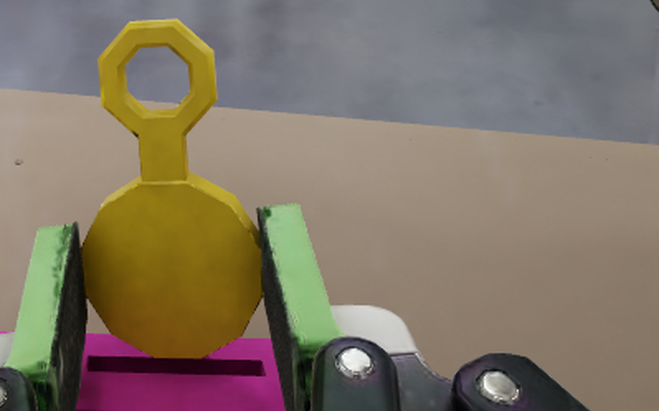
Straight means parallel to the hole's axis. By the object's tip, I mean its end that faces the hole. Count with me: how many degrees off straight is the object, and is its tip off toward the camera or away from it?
6 degrees, away from the camera.
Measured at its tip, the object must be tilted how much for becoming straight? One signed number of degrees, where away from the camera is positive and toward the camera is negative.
-6°
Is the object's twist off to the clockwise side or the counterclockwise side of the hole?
clockwise
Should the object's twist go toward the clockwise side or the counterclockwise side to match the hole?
counterclockwise
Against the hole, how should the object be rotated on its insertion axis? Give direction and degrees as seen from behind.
Anticlockwise 11°
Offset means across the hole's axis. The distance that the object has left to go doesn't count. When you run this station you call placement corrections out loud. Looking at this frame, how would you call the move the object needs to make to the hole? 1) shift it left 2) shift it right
1
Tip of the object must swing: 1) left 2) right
1
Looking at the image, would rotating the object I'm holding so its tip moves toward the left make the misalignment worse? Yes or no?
No
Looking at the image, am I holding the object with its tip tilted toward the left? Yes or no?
No
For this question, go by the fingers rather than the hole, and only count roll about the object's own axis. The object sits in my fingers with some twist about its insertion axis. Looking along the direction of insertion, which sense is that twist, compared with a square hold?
Clockwise
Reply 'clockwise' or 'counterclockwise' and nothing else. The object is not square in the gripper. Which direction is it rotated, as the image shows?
clockwise
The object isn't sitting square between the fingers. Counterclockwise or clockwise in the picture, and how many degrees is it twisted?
Clockwise, 10°
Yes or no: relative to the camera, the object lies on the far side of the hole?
No
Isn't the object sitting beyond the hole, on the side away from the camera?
No
